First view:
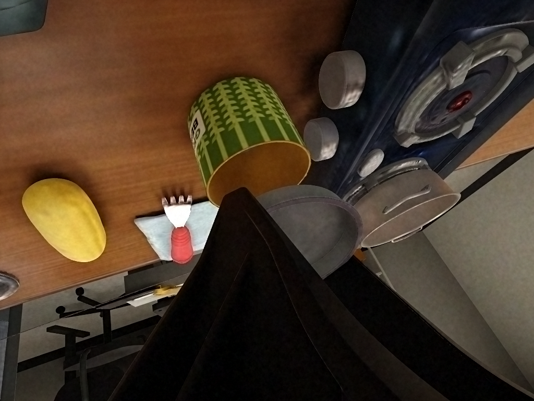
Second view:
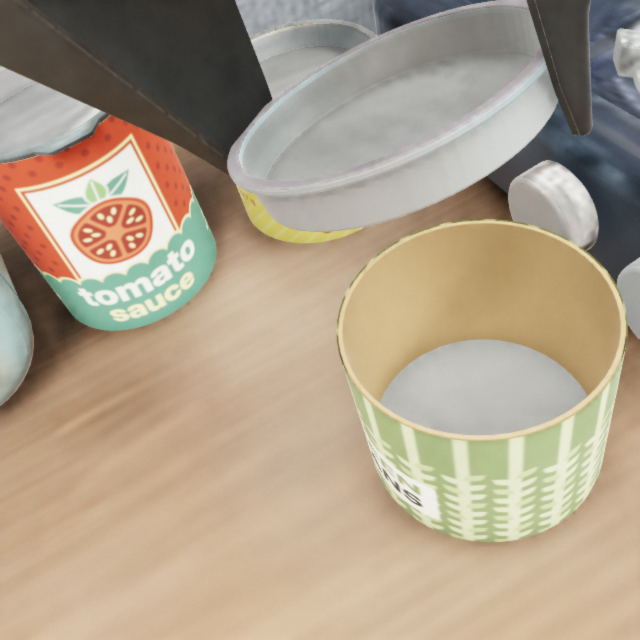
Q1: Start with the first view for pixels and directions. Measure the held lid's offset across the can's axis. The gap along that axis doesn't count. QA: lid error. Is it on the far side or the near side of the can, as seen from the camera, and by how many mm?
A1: Near side, 15.8 mm
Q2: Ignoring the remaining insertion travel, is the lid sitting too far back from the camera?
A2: No.
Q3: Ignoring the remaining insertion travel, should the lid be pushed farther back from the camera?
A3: Yes.
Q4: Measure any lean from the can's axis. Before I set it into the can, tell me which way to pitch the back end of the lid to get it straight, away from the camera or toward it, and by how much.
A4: Away from the camera by 18°
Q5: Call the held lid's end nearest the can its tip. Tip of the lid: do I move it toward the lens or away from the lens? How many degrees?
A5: Toward the lens, 18°
